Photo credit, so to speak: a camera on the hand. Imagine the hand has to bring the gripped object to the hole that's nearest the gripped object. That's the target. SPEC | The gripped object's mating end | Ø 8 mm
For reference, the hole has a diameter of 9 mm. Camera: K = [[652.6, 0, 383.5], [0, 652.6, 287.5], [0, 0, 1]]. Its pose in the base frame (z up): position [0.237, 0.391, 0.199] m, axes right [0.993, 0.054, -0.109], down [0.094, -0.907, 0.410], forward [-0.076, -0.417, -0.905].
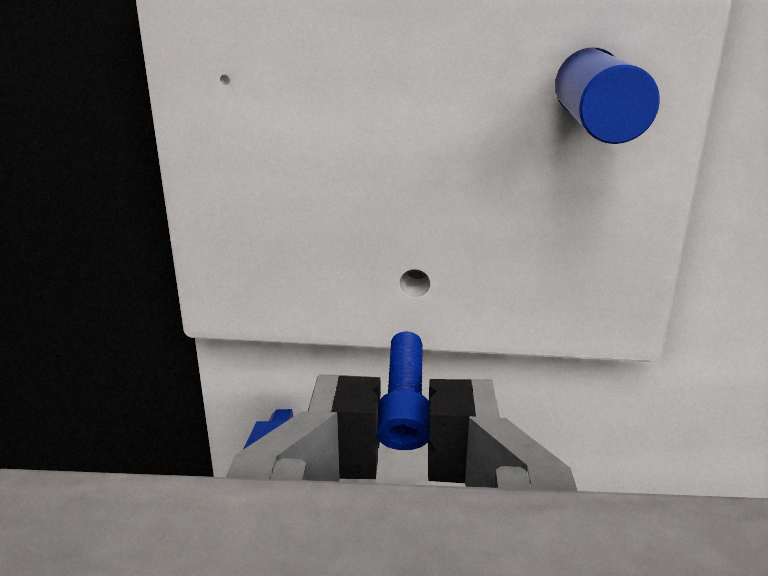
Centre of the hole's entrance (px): (414, 283)
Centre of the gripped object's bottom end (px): (406, 342)
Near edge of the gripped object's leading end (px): (409, 331)
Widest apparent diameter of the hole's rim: 30 px
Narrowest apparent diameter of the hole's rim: 27 px
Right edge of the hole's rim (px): (429, 286)
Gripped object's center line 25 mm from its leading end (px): (403, 423)
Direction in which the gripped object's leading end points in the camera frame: [0.05, -0.67, 0.74]
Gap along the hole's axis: 33.2 mm
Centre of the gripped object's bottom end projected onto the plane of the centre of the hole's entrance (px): (415, 288)
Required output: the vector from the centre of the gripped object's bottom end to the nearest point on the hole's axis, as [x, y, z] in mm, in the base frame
[-0.2, 1.7, 0.0]
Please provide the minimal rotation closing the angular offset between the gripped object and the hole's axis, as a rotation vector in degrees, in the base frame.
[-18, -4, 0]
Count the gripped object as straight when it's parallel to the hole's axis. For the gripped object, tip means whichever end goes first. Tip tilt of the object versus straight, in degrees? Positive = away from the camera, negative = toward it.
-18°
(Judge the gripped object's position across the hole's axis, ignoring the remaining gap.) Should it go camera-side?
Yes.
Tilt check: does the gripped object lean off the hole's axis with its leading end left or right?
Left
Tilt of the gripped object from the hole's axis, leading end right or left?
Left
